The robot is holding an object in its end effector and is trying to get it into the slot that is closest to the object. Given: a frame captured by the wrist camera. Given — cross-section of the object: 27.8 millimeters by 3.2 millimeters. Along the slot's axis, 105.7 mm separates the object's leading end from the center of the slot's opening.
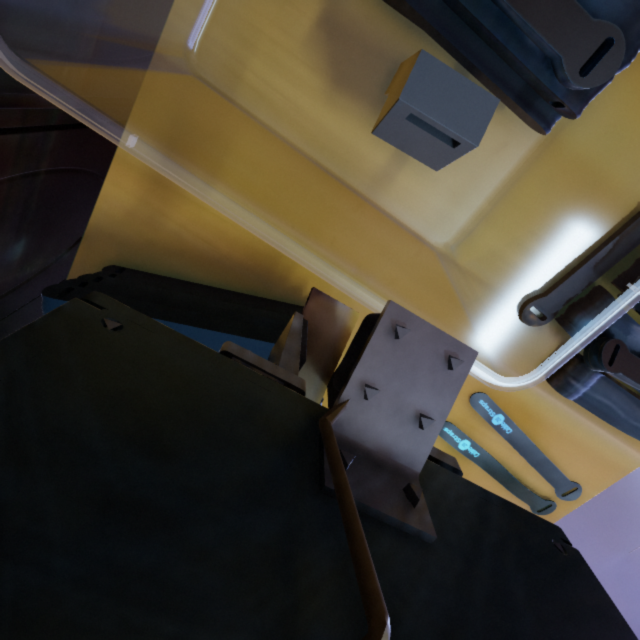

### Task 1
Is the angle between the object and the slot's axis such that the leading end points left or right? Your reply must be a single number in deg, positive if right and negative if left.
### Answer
-2

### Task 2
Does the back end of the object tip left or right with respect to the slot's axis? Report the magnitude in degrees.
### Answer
right, 2°

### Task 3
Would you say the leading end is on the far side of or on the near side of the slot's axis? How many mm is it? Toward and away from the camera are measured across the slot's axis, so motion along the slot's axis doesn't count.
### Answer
near side, 17.3 mm

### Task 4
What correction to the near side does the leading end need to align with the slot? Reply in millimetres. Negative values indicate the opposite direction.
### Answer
-17.3

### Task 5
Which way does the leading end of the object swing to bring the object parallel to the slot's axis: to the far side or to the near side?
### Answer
near side

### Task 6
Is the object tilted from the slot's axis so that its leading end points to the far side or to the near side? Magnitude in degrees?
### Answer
far side, 11°

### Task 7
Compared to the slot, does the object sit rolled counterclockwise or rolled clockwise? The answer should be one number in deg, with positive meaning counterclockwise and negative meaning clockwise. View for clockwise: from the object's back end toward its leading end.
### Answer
-3
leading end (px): x=337, y=299
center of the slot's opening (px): x=433, y=131
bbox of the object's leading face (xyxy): [312, 286, 360, 310]
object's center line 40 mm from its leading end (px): x=305, y=373
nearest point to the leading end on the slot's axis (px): x=350, y=307
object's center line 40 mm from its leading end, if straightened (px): x=303, y=371
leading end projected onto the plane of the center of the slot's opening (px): x=426, y=107
